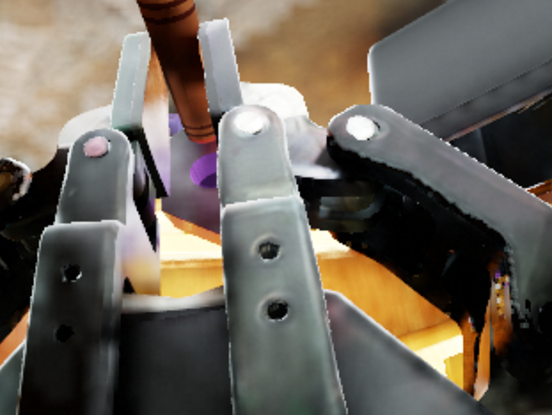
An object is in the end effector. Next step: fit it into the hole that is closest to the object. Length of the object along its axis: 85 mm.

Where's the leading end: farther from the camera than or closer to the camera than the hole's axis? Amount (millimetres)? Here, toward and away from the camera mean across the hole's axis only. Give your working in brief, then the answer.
Leading end at [205, 134], hole at [216, 170]
Gap along the axis ≈ 1.8 mm
Pushed straight in, it lands at [206, 136]
Its miss has a component of 35.3 px farther from the camera
Scale that way ≈ 2.86 px/mm
Offset = 35.3 / 2.86 = 12.3 mm
=> farther, 12.3 mm
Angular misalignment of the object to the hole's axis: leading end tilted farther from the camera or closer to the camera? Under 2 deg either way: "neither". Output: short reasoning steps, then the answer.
If it were straight, the object would be seen about 23° from end-on
It's seen about 28° from end-on
Its rear end leans 28 - 23 = 5° farther from the camera, so its leading end points closer to the camera
=> closer
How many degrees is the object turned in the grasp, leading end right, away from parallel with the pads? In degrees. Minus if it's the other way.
+1
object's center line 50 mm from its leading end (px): [178, 42]
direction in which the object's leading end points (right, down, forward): [0.11, 0.53, 0.84]
